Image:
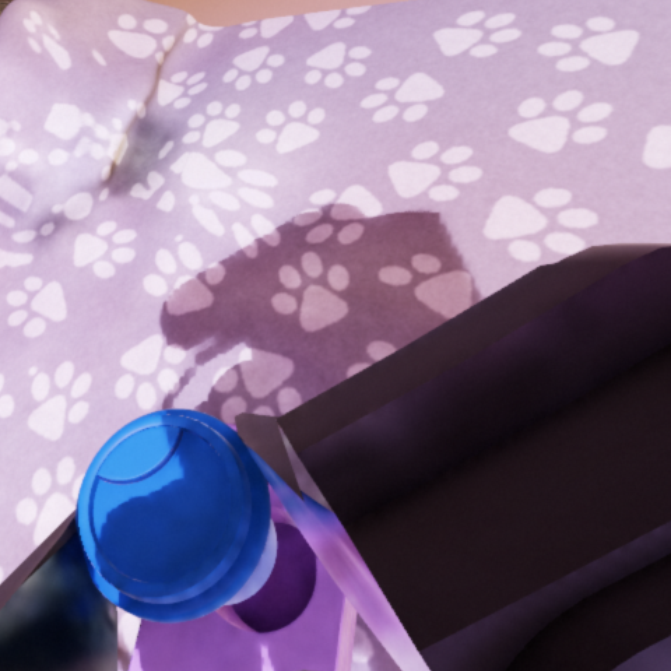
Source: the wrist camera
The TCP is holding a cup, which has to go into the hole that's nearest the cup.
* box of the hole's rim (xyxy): [198, 503, 316, 632]
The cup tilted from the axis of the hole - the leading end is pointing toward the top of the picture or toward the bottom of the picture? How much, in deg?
0°
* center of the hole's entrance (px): (255, 563)
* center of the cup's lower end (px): (222, 543)
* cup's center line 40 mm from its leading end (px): (165, 504)
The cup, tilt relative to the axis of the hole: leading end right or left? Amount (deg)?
0°
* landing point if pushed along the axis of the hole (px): (246, 558)
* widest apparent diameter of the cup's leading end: 119 px
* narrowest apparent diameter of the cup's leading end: 108 px
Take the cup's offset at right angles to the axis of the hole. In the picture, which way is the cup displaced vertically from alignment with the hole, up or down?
Up
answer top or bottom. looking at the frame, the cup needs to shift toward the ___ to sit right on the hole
bottom
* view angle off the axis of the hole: 14°
